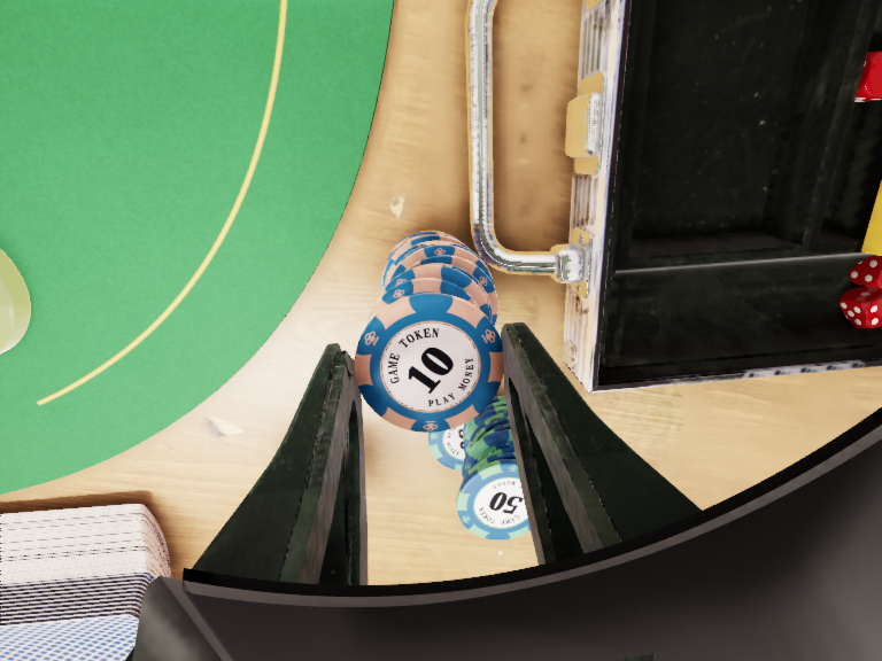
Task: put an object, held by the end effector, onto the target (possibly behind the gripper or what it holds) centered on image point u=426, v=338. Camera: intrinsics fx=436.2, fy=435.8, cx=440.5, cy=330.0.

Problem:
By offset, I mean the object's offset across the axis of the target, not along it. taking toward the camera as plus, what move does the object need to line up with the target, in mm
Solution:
-3.9 mm

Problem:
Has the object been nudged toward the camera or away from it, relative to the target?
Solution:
Toward it

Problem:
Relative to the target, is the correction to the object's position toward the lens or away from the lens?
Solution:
Away from the lens
